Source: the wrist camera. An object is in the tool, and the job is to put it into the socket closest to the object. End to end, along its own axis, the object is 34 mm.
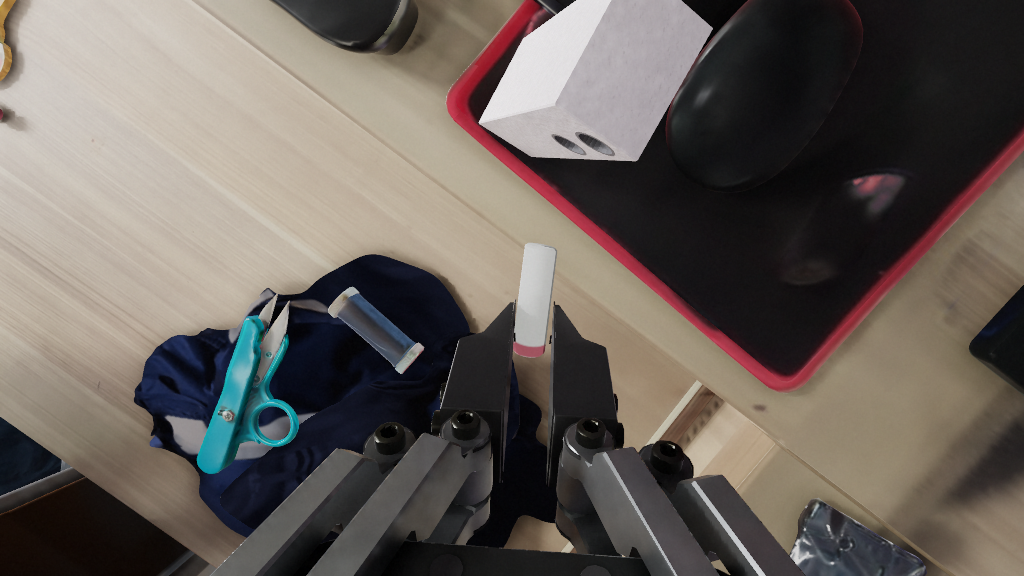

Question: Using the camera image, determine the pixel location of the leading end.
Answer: (541, 243)
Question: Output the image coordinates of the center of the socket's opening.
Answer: (595, 144)
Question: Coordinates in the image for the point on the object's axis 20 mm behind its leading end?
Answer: (533, 309)
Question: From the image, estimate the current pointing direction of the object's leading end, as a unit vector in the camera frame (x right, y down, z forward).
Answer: [0.12, -0.99, -0.10]
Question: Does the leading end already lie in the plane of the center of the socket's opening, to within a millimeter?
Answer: No
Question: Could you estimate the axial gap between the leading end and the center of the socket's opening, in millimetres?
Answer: 32.9
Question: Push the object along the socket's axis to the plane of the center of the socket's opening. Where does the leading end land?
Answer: (596, 145)
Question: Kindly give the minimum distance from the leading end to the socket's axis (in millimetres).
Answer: 0.7
